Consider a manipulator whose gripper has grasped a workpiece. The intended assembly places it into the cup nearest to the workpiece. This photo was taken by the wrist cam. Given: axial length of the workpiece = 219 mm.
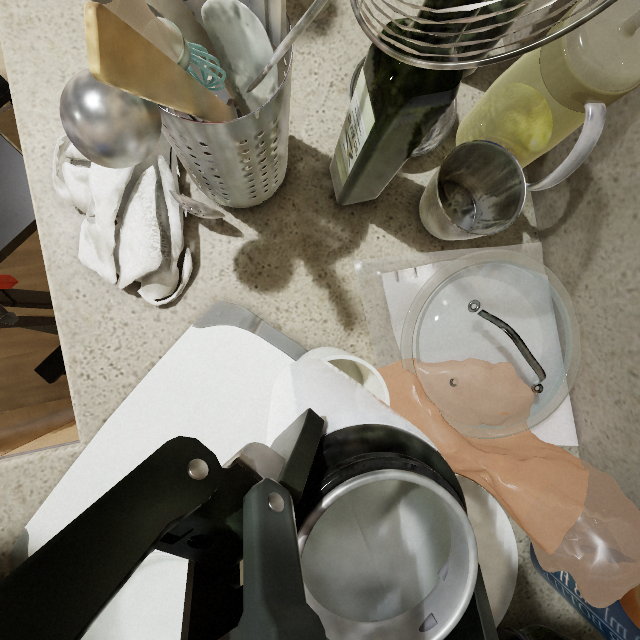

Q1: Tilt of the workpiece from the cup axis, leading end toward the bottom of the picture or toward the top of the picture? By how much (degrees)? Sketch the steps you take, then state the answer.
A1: Leading end at [310, 396]
50 mm back along its center line: [317, 410]
If it were straight, that would be at [316, 410]
The difference has a component of 0.4 px toward the bottom of the picture
At about 1.32 px/mm, that's 0.4 / 1.32 = 0.3 mm
Its back end leans asin(0.3 / 50) = 0° that way
Answer: 0 deg
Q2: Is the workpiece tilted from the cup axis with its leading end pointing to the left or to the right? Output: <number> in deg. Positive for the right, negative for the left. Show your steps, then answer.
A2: Leading end at [310, 396]
50 mm back along its center line: [317, 410]
If it were straight, that would be at [316, 410]
The difference has a component of 0.7 px to the right
At about 1.31 px/mm, that's 0.7 / 1.31 = 0.5 mm
Its back end leans asin(0.5 / 50) = 1° that way, so its leading end points to the left
Answer: -1
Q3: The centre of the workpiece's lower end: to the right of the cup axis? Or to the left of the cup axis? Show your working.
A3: Leading end at [310, 396], cup at [341, 405]
Gap along the axis ≈ 3.6 mm
Pushed straight in, it lands at [310, 395]
Its miss has a component of 31.0 px to the left
Scale that way ≈ 1.08 px/mm
Offset = 31.0 / 1.08 = 28.7 mm
Answer: Left
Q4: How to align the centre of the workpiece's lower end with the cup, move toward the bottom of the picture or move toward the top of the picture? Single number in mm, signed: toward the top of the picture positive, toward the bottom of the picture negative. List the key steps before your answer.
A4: Leading end at [310, 396], cup at [341, 405]
Gap along the axis ≈ 3.6 mm
Pushed straight in, it lands at [310, 395]
Its miss has a component of 10.7 px toward the top of the picture
Scale that way ≈ 1.09 px/mm
Offset = 10.7 / 1.09 = 9.8 mm
Answer: -9.8
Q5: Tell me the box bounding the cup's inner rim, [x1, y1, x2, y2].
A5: [294, 359, 385, 451]
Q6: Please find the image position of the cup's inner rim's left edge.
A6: [294, 406]
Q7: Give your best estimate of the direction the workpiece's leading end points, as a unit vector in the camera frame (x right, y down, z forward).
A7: [-0.13, 0.00, 0.99]
